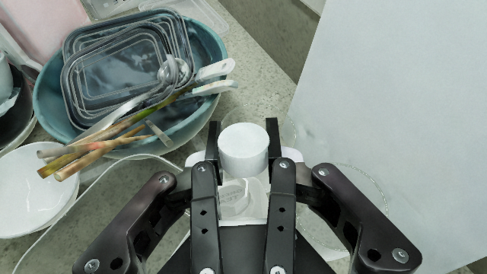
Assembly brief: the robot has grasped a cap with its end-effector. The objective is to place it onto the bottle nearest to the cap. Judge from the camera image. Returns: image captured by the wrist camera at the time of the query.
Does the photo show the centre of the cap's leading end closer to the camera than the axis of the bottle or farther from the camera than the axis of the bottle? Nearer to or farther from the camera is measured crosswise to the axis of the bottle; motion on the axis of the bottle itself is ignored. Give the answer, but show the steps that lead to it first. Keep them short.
Lower end at (244, 158), bottle at (228, 187)
Gap along the axis ≈ 4.0 mm
Pushed straight on, it lands at (245, 161)
Its miss has a component of 22.8 px farther from the camera
Scale that way ≈ 1.47 px/mm
Offset = 22.8 / 1.47 = 15.5 mm
Answer: farther

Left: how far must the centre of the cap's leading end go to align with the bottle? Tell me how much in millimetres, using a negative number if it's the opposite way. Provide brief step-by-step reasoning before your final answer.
Lower end at (244, 158), bottle at (228, 187)
Gap along the axis ≈ 4.0 mm
Pushed straight on, it lands at (245, 161)
Its miss has a component of 20.5 px right
Scale that way ≈ 1.65 px/mm
Offset = 20.5 / 1.65 = 12.4 mm
Answer: 12.4

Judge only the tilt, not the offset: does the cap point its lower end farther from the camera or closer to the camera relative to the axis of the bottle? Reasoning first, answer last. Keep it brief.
If it were straight, the cap would be seen about 30° from end-on
It's seen about 42° from end-on
Its top leans 42 - 30 = 12° farther from the camera, so its lower end points closer to the camera
Answer: closer

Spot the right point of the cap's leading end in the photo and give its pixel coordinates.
(269, 155)

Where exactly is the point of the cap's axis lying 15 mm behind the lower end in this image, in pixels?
(243, 141)

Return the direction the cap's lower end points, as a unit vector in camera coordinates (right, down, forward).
[0.05, 0.72, 0.69]

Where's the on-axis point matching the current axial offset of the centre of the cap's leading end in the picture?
(227, 184)

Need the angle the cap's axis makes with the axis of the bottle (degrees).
12 degrees
